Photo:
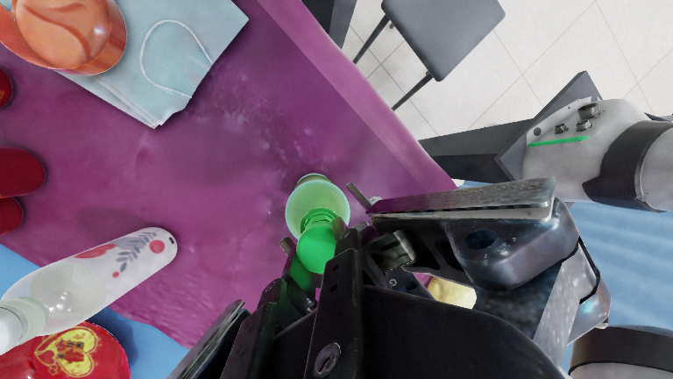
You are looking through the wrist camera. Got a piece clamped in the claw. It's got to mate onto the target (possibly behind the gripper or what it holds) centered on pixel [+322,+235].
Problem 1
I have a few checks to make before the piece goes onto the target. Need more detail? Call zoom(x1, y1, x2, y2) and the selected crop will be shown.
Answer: zoom(250, 200, 350, 300)
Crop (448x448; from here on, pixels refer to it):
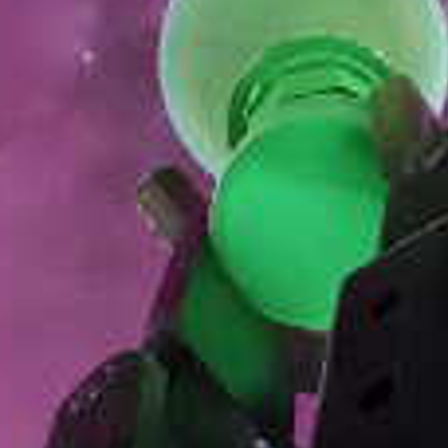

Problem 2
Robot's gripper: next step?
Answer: Swing the piece's tail end 8.3° to the right and 7.0° away from the viewer, pivoting on its leading end. Shift the piece 3 mm toward the viewer. Then push it straight on.
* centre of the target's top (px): (325, 161)
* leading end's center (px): (327, 190)
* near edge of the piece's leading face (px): (311, 94)
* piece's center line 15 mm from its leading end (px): (316, 224)
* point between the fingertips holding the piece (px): (331, 195)
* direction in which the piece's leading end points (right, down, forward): [0.03, -0.05, 1.00]
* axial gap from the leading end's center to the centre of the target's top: 5 mm
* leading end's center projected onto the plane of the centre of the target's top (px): (324, 177)
